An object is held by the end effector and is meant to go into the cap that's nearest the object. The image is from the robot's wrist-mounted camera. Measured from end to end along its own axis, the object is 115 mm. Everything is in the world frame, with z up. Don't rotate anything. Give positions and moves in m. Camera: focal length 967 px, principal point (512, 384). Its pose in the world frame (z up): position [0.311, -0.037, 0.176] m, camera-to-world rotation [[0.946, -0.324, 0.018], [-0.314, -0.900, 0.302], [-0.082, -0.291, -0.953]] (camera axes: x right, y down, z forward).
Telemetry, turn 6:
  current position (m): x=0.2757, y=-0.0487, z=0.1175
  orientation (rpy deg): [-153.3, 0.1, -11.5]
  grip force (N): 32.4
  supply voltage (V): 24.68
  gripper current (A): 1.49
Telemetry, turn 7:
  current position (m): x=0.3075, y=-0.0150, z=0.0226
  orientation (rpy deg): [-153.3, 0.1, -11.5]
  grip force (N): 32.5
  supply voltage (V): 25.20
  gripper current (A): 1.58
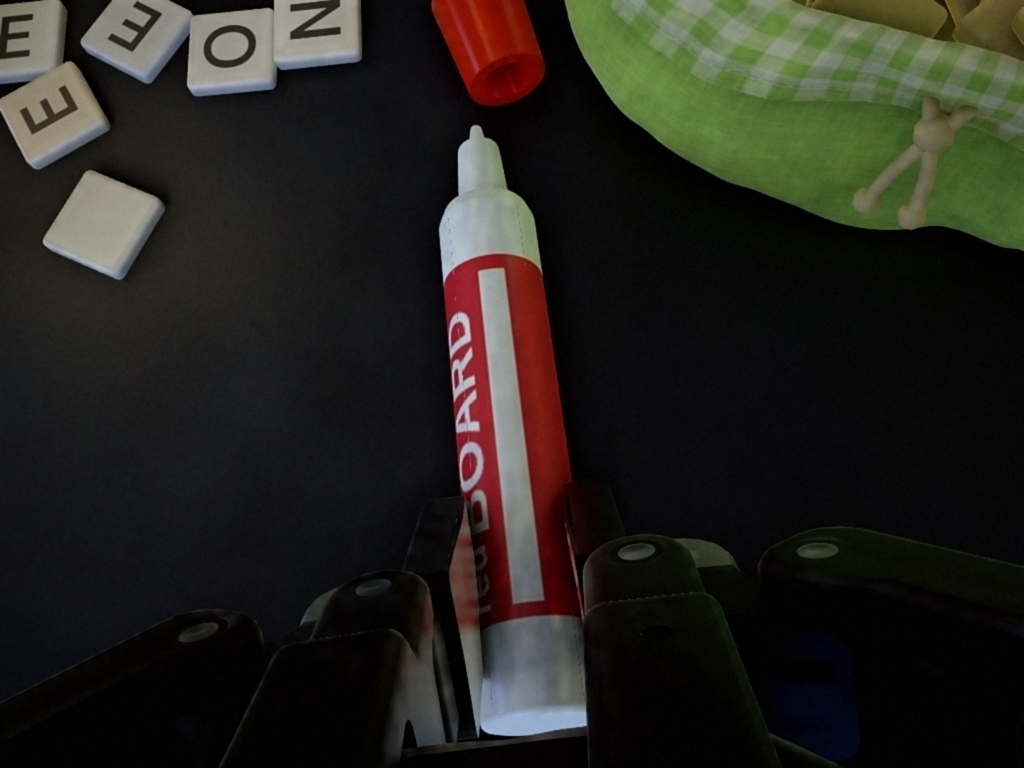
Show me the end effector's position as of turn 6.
x=0.2757, y=-0.0487, z=0.1175

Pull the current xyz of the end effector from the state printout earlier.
x=0.3075, y=-0.0150, z=0.0226

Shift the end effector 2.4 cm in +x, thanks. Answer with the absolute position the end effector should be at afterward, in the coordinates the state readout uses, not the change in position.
x=0.3315, y=-0.0150, z=0.0226

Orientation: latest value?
[-153.3, 0.1, -11.5]
